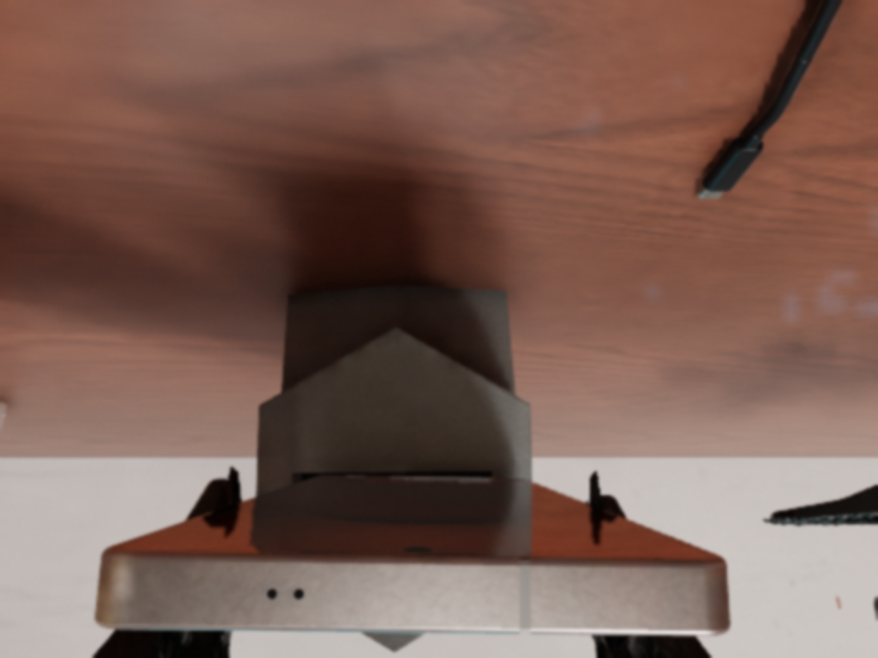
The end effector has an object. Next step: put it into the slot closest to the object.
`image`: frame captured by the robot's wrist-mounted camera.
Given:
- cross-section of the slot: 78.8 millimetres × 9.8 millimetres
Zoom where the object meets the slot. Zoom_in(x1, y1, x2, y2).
zoom_in(260, 258, 660, 658)
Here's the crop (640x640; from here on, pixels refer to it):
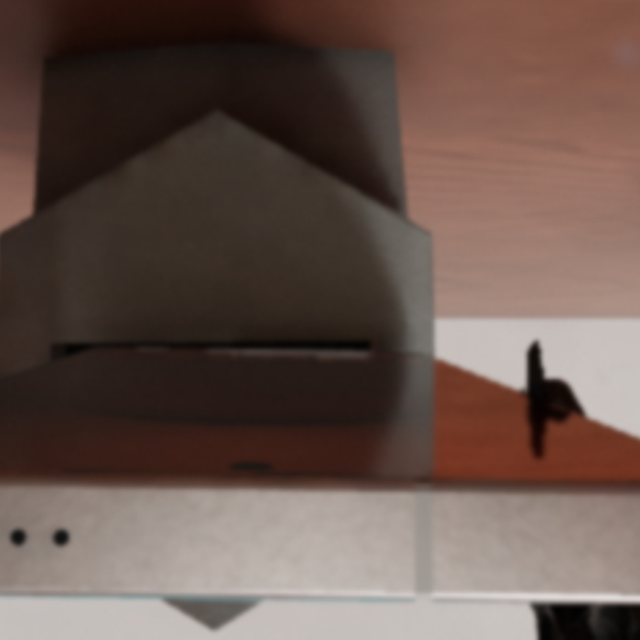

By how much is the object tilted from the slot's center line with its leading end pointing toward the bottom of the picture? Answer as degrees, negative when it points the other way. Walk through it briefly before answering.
Leading end at (257, 367)
50 mm back along its center line: (257, 388)
If it were straight, that would be at (257, 404)
The difference has a component of 16.1 px toward the top of the picture
At about 5.53 px/mm, that's 16.1 / 5.53 = 2.9 mm
Its tail end leans asin(2.9 / 50) = 3° that way, so its leading end points toward the bottom of the picture
Final answer: 3

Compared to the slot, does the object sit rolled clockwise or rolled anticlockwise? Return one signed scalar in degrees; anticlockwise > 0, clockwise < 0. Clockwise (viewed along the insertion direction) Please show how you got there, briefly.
Across its leading end, its midline runs from (98, 364) to (416, 370)
Matched to the slot, that would run from (98, 368) to (415, 366)
So it's rolled about 1° clockwise
Final answer: -1

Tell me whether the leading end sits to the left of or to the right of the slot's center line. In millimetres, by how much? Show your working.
Leading end at (257, 367), slot at (215, 362)
Gap along the axis ≈ 4.7 mm
Pushed straight in, it lands at (257, 364)
Its miss has a component of 42.4 px to the right
Scale that way ≈ 4.16 px/mm
Offset = 42.4 / 4.16 = 10.2 mm
Final answer: right, 10.2 mm

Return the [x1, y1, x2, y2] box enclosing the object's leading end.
[97, 346, 416, 388]

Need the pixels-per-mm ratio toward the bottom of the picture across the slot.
4.3

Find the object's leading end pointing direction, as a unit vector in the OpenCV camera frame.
[-0.02, 0.18, 0.98]

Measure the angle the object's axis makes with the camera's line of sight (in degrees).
4 degrees

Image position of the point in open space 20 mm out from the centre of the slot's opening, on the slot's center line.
(211, 375)
